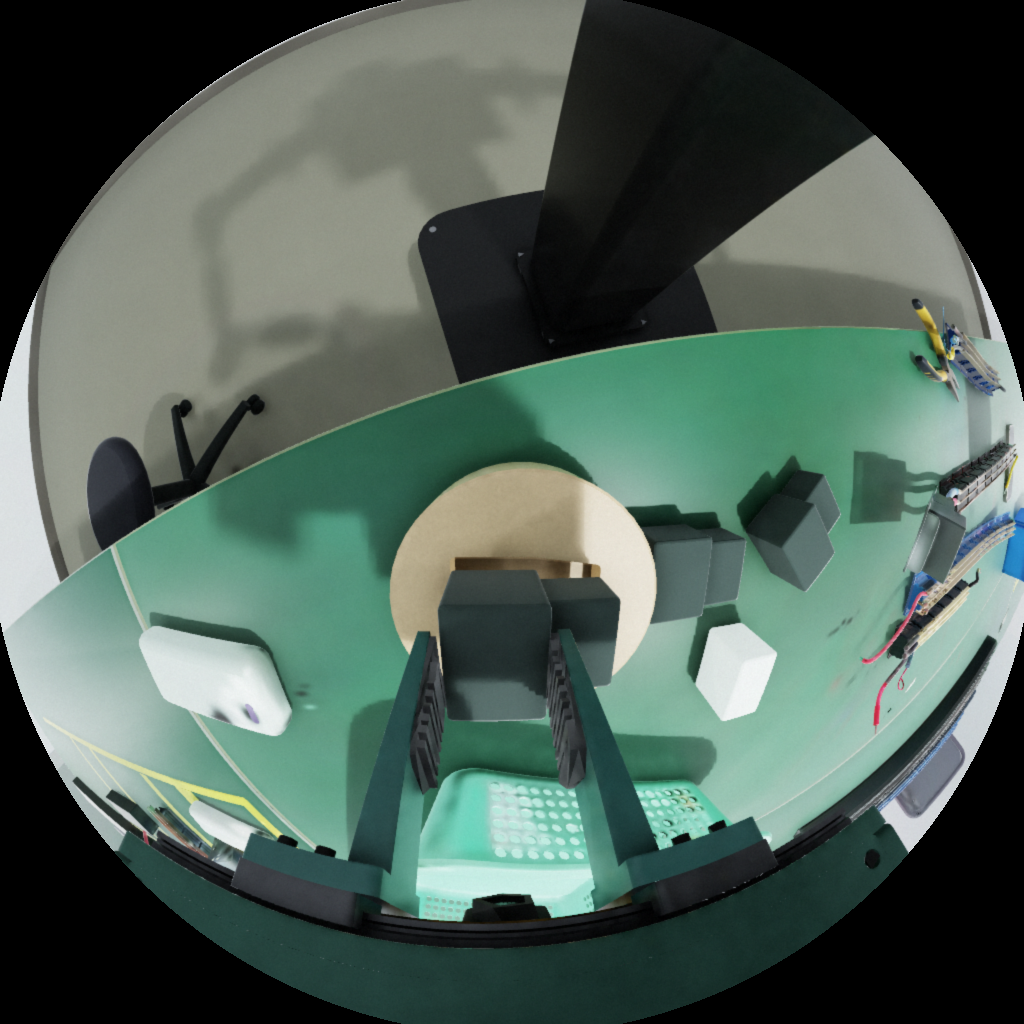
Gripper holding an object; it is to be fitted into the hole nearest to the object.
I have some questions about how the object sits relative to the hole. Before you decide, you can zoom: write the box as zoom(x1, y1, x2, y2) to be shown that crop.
zoom(380, 500, 650, 770)
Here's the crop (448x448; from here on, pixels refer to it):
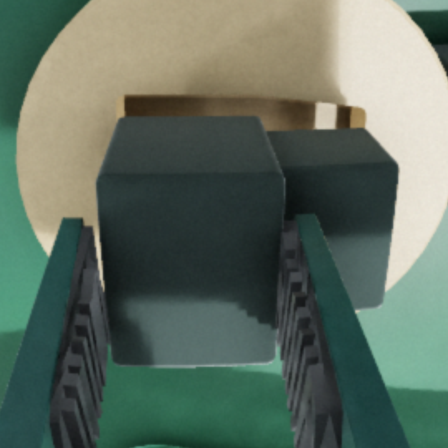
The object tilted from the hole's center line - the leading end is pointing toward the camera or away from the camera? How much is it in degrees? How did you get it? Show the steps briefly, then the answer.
If it were straight, the object would be seen about 29° from end-on
It's seen about 26° from end-on
Its rear end leans 29 - 26 = 3° toward the camera, so its leading end points away from the camera
Answer: Away, 3°
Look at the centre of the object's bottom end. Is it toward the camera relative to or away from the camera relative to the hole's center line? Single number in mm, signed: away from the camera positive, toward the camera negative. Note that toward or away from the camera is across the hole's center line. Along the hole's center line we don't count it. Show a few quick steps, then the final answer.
Leading end at [243, 200], hole at [242, 180]
Gap along the axis ≈ 11.0 mm
Pushed straight in, it lands at [241, 180]
Its miss has a component of 0.6 px toward the camera
Scale that way ≈ 3.26 px/mm
Offset = 0.6 / 3.26 = 0.2 mm
Answer: -0.2
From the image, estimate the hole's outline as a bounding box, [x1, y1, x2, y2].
[116, 94, 366, 257]
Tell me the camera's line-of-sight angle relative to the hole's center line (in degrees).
28°
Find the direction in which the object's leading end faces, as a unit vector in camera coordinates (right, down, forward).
[-0.05, -0.14, 0.99]
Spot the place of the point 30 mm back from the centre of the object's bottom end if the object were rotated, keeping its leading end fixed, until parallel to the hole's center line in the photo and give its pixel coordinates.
[254, 268]
